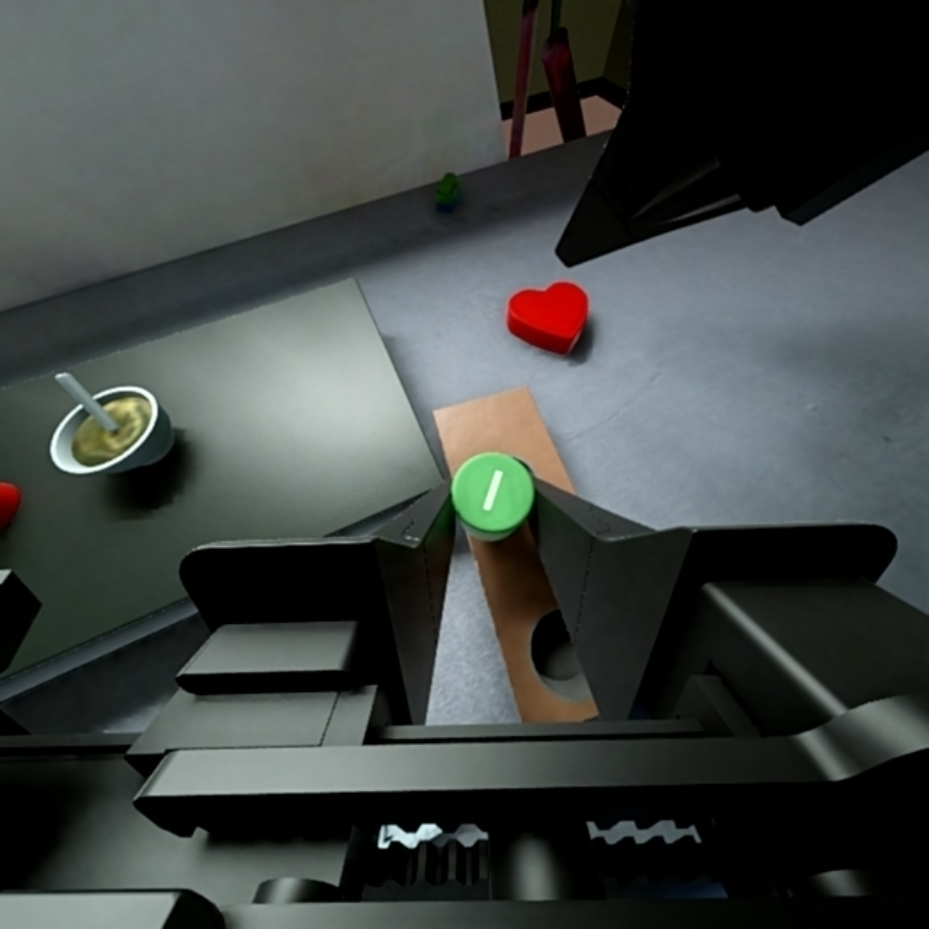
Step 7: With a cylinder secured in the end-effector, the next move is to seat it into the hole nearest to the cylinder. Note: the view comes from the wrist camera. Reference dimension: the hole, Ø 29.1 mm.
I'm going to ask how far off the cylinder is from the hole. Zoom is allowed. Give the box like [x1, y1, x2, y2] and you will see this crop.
[340, 420, 550, 630]
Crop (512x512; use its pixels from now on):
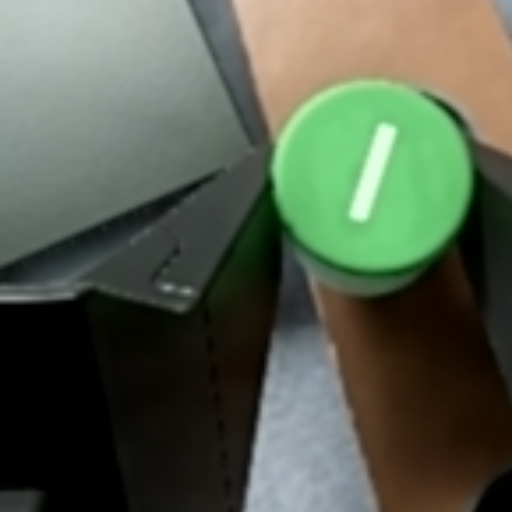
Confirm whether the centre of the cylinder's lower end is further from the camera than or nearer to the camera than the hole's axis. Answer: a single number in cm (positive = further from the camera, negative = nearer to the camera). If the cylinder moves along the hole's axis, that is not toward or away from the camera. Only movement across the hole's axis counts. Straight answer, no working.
-1.59
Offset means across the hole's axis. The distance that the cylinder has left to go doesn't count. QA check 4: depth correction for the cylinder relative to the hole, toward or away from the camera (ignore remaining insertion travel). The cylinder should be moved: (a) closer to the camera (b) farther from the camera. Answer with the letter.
b
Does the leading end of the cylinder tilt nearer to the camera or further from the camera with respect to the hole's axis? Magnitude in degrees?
1° further
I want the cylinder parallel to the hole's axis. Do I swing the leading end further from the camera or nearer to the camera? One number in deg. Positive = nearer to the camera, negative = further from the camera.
1
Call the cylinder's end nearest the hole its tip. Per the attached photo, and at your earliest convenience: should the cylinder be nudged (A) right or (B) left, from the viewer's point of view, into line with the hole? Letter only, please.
A
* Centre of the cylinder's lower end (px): (362, 214)
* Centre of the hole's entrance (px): (407, 157)
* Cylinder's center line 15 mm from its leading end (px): (367, 194)
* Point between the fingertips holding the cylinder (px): (354, 172)
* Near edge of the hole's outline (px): (386, 226)
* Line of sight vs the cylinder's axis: 12°
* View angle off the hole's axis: 19°
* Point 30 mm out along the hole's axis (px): (428, 99)
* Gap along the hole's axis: 0.90 cm
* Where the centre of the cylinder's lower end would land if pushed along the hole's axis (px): (360, 224)
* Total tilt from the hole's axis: 1°
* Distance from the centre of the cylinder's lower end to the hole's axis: 1.66 cm
